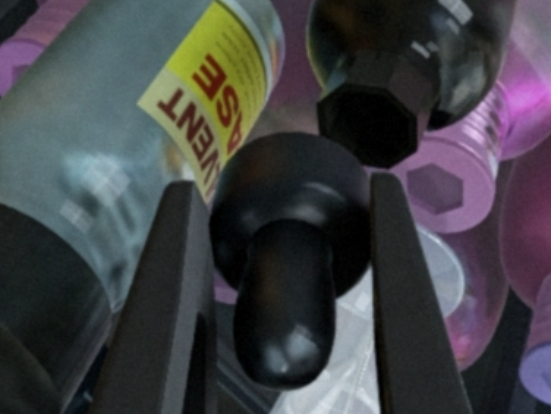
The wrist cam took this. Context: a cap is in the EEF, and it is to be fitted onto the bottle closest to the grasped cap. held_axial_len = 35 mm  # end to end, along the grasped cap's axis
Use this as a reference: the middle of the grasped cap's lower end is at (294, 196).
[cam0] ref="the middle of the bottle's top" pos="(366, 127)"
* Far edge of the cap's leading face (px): (272, 256)
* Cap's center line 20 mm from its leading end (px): (287, 287)
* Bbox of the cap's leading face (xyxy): [215, 127, 372, 259]
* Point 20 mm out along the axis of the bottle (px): (328, 214)
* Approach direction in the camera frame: [0.32, -0.68, 0.66]
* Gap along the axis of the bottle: 20 mm
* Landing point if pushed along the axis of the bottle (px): (335, 111)
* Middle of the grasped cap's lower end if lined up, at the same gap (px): (328, 213)

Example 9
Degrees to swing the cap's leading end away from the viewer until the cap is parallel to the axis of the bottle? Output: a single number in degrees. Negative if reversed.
-15

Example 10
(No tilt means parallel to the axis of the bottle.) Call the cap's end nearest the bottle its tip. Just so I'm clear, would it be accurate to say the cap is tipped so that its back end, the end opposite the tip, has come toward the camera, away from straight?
Yes
